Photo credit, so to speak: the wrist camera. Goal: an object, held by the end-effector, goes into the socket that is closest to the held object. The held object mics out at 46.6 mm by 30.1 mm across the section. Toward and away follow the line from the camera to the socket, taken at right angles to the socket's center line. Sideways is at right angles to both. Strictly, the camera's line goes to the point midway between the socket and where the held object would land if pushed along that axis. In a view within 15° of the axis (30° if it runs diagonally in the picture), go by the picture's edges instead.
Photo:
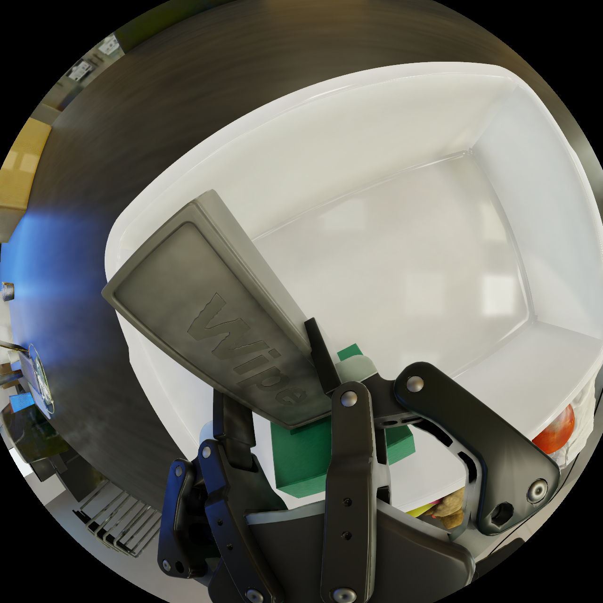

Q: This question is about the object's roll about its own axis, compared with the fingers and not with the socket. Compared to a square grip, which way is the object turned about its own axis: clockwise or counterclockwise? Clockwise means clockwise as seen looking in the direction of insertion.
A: clockwise

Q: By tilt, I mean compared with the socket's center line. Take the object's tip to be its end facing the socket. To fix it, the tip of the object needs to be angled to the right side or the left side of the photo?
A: It needs to be angled to the left side.

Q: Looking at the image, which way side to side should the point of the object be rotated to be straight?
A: Left

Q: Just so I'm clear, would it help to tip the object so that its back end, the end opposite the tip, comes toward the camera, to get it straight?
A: No

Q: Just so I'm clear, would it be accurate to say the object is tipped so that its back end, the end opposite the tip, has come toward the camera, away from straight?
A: Yes

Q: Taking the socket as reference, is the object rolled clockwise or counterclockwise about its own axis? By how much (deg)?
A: clockwise, 4 degrees

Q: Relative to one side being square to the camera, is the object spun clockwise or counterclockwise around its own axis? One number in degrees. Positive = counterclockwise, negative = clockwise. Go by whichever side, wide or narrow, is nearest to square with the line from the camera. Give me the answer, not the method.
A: -30

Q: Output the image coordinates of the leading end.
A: [316, 398]

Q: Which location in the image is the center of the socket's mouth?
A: [320, 403]

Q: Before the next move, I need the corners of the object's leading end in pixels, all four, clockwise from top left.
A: [282, 392], [342, 365], [357, 403], [288, 431]

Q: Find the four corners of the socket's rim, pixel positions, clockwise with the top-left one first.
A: [285, 399], [346, 372], [362, 405], [290, 435]

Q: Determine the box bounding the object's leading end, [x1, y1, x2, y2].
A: [282, 365, 357, 431]

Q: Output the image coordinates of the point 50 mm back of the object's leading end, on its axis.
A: [272, 359]

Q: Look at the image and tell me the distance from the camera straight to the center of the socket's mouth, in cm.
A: 15.3 cm

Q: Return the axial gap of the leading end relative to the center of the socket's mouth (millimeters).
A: 6.6 mm

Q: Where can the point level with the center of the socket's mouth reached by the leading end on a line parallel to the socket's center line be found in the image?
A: [320, 403]

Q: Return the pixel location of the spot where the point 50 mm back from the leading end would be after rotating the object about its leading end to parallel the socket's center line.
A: [278, 343]
